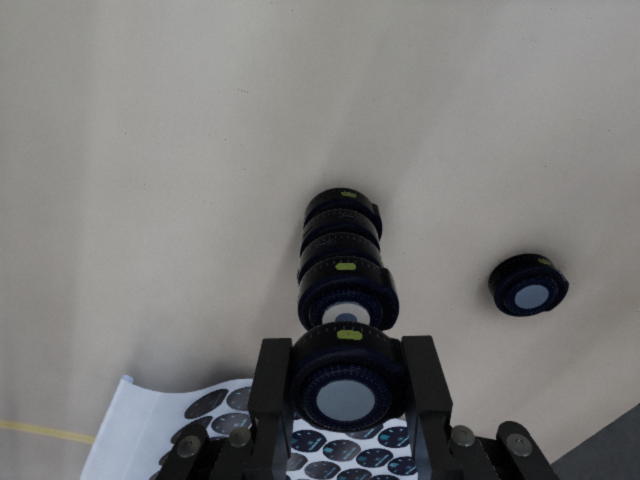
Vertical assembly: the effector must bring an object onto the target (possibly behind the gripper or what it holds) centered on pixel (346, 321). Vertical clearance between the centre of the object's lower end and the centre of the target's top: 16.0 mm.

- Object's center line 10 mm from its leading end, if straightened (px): (349, 397)
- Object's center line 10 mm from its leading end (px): (349, 394)
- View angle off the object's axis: 45 deg
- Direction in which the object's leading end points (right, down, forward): [0.04, -0.47, 0.88]
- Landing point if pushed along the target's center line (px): (345, 319)
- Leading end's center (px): (348, 363)
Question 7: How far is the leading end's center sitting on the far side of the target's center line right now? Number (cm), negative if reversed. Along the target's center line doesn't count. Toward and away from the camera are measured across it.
-0.10
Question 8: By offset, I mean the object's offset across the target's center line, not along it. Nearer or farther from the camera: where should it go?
farther
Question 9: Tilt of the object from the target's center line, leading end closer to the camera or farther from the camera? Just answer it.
Farther
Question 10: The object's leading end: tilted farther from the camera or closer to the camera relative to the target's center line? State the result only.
Farther
